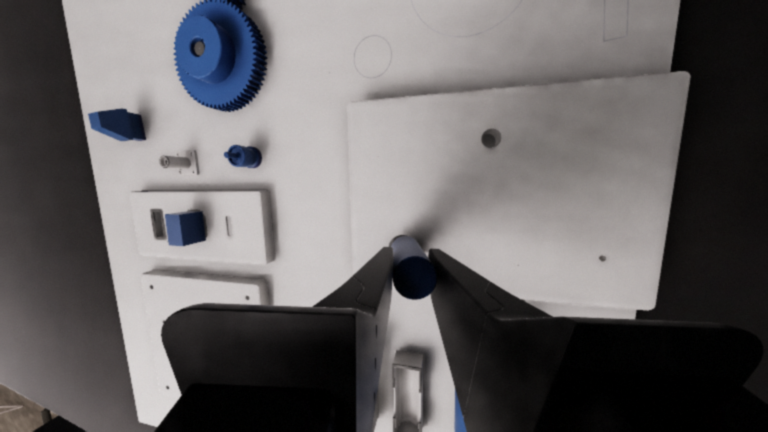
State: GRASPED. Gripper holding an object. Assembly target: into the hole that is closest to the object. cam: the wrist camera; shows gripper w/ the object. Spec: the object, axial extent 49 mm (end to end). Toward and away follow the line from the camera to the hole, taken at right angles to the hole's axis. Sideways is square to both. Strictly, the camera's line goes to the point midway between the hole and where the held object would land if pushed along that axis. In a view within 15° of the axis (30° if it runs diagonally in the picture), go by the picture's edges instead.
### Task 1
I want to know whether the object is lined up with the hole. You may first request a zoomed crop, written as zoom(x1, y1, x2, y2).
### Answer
zoom(350, 180, 450, 280)
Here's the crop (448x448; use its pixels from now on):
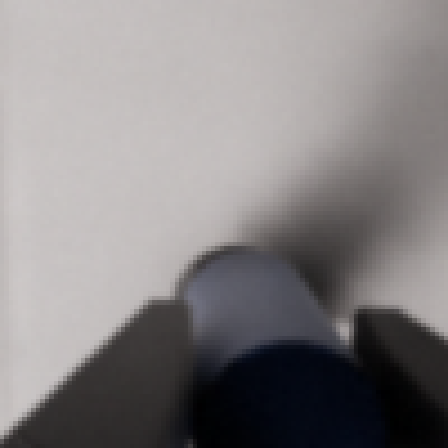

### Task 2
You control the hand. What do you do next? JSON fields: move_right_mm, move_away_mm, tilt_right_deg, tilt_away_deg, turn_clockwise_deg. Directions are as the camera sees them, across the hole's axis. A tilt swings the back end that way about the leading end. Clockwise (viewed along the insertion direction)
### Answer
{"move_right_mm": -1.0, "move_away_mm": 1.3, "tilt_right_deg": -9, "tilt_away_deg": 10, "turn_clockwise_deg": 0}
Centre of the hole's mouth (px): (238, 311)
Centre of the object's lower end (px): (247, 313)
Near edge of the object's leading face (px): (276, 255)
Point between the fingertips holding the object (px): (257, 353)
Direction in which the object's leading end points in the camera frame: [0.01, -0.07, 1.00]
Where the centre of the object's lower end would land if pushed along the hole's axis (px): (250, 307)
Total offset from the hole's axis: 2 mm
